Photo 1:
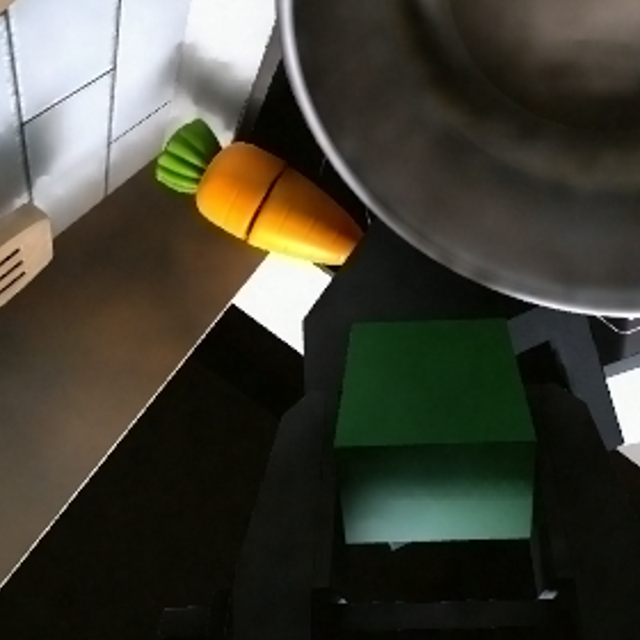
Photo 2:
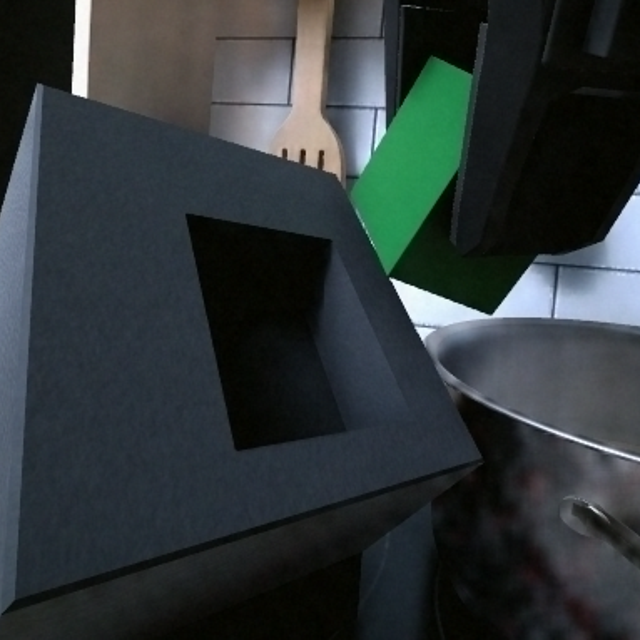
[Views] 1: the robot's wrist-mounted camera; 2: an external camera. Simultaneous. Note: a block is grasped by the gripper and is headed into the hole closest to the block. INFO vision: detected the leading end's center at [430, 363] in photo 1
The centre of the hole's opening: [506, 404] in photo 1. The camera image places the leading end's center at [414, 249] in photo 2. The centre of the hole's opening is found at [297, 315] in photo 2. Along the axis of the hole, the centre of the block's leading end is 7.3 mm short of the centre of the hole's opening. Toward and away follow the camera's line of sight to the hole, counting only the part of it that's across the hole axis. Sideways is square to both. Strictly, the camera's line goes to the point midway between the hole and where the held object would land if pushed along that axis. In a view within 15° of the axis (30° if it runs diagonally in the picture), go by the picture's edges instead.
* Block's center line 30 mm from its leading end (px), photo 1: [435, 463]
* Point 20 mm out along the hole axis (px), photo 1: [533, 460]
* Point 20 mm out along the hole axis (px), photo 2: [361, 232]
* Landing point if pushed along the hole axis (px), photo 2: [396, 270]
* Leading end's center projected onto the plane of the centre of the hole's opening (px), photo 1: [424, 345]

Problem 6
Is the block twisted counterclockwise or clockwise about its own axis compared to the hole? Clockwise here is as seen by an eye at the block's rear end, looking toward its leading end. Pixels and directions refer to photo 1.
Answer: Clockwise

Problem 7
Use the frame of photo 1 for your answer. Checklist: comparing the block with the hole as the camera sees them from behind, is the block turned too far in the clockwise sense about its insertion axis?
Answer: Yes

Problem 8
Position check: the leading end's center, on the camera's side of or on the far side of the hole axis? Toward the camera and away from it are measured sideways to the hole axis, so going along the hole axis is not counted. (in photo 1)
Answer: Camera's side

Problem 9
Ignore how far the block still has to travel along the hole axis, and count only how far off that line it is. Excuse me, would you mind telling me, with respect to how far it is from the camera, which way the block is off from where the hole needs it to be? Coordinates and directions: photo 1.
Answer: Too near the camera

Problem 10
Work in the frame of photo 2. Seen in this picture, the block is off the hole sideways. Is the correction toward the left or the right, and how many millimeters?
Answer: Toward the left, 9.3 mm

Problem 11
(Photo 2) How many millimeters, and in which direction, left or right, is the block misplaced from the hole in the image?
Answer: 9.3 mm, right
